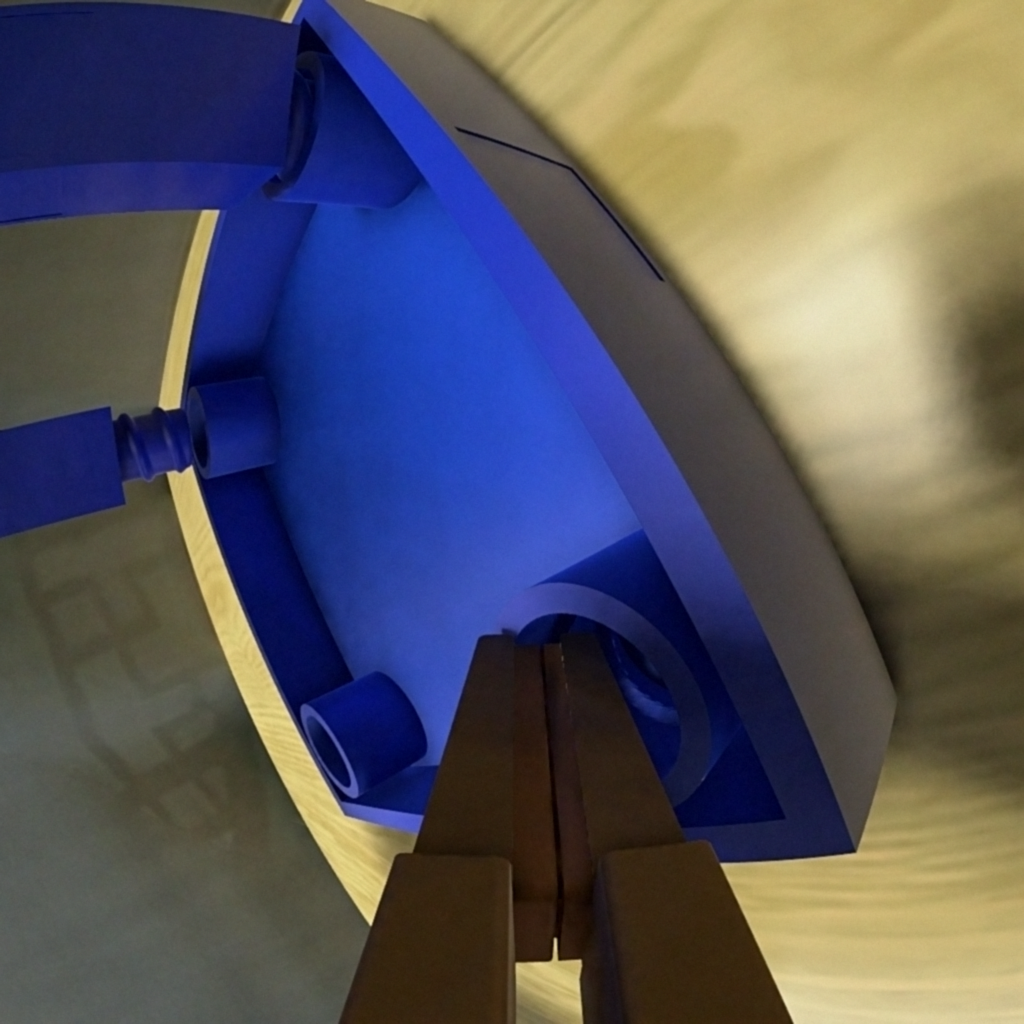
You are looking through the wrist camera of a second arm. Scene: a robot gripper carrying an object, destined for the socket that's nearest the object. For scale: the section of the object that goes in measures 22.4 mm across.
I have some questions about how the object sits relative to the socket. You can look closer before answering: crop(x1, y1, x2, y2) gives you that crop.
crop(0, 300, 350, 650)
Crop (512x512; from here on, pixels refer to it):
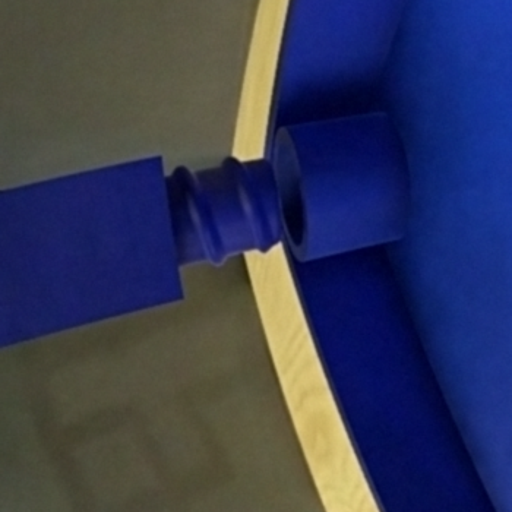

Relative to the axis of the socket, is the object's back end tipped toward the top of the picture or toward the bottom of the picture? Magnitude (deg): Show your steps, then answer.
Leading end at [272, 201]
50 mm back along its center line: [66, 246]
If it were straight, that would be at [66, 250]
The difference has a component of 3.4 px toward the top of the picture
At about 4.75 px/mm, that's 3.4 / 4.75 = 0.7 mm
Its back end leans asin(0.7 / 50) = 1° that way, so its leading end points toward the bottom of the picture
=> 1° up

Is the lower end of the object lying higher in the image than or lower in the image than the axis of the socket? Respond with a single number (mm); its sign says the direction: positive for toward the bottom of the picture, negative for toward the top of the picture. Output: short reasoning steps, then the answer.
Leading end at [272, 201], socket at [289, 194]
Gap along the axis ≈ 4.7 mm
Pushed straight in, it lands at [291, 197]
Its miss has a component of 3.0 px toward the bottom of the picture
Scale that way ≈ 4.33 px/mm
Offset = 3.0 / 4.33 = 0.7 mm
=> +0.7

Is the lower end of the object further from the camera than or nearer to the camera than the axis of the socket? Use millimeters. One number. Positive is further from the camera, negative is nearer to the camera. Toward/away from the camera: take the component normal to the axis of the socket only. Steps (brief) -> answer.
Leading end at [272, 201], socket at [289, 194]
Gap along the axis ≈ 4.7 mm
Pushed straight in, it lands at [291, 197]
Its miss has a component of 1.6 px nearer to the camera
Scale that way ≈ 0.88 px/mm
Offset = 1.6 / 0.88 = 1.8 mm
=> -1.8
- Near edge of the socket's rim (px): [300, 192]
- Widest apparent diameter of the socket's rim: 106 px
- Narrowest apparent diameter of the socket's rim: 22 px
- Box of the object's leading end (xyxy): [264, 156, 282, 244]
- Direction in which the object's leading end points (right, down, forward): [0.71, -0.22, 0.67]
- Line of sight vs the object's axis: 81°
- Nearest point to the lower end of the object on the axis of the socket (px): [270, 198]
